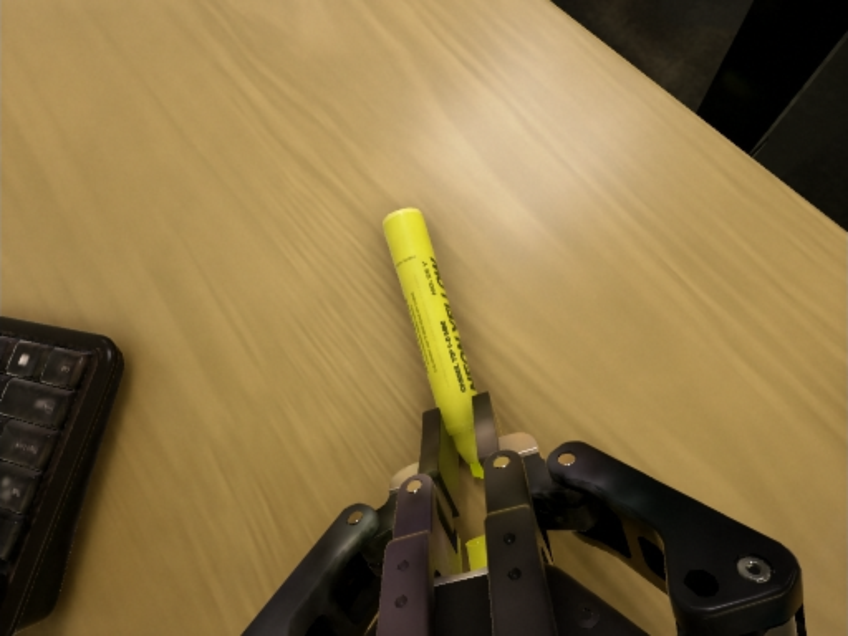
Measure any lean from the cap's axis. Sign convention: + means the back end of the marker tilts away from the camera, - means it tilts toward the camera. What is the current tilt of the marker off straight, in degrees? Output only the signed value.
-4
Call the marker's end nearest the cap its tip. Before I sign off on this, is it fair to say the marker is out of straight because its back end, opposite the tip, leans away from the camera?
No
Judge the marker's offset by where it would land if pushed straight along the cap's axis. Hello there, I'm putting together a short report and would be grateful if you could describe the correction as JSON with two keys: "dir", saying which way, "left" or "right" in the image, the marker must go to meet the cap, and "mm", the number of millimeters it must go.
{"dir": "left", "mm": 5.4}
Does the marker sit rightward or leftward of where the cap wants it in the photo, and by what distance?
Rightward, 5.4 mm
